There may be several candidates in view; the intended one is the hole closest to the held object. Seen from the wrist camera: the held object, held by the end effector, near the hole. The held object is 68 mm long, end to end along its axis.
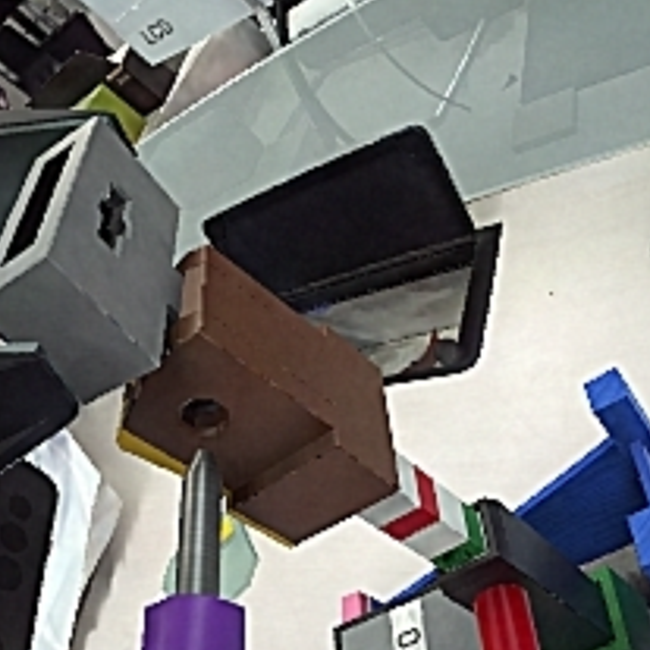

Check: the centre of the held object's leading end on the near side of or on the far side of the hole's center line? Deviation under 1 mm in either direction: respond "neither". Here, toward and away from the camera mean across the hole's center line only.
far side
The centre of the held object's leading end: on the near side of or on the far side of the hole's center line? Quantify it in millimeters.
6.7 mm to the far side
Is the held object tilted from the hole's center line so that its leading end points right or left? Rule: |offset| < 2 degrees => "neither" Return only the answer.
neither
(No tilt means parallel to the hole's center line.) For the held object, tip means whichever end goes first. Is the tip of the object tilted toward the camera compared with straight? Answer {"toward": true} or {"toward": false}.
{"toward": true}
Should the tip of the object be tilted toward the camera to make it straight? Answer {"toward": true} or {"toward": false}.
{"toward": false}
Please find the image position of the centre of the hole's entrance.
[202, 417]
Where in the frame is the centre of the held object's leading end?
[203, 454]
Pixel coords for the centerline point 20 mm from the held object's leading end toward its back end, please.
[198, 556]
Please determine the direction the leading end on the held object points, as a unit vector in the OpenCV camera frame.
[0.01, -0.78, 0.63]
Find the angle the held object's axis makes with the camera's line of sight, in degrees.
54
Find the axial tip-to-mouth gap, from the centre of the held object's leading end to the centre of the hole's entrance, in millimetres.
2.8
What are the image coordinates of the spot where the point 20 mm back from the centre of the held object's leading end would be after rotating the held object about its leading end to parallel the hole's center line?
[198, 553]
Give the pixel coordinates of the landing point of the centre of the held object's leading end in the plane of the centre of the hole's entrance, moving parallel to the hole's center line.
[204, 442]
